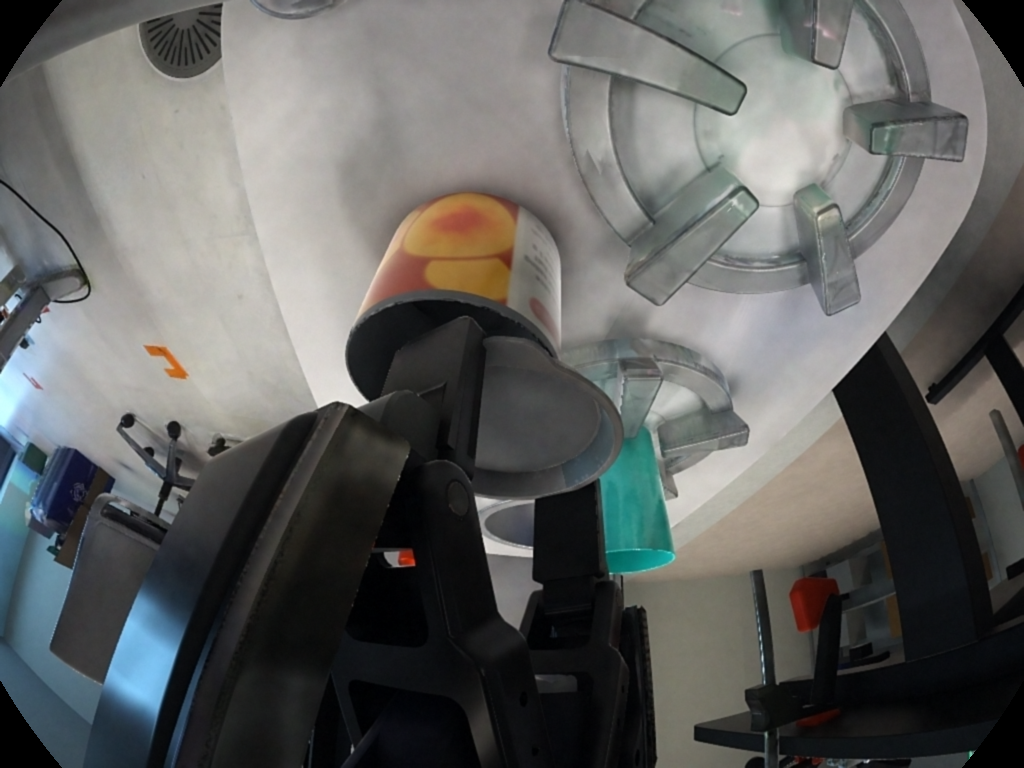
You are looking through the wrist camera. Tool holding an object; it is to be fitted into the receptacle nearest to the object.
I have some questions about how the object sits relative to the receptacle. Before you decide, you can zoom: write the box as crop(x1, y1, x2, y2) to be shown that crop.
crop(120, 30, 720, 630)
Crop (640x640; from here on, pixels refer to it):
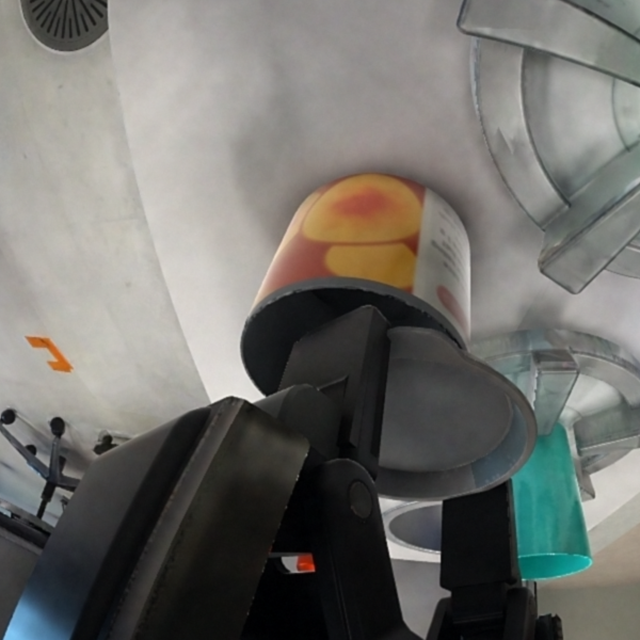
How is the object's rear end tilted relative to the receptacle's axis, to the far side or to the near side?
near side
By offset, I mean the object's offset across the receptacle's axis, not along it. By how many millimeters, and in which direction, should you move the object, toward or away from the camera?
5.3 mm toward the camera
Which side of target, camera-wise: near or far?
Far.
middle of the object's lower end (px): (410, 415)
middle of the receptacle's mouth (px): (351, 375)
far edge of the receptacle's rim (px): (349, 433)
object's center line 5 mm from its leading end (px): (408, 430)
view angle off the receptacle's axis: 53°
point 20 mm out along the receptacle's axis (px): (339, 440)
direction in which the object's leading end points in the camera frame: [0.06, -0.73, 0.68]
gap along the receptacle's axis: 6.4 mm
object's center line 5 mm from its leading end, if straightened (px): (408, 431)
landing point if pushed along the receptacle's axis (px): (411, 396)
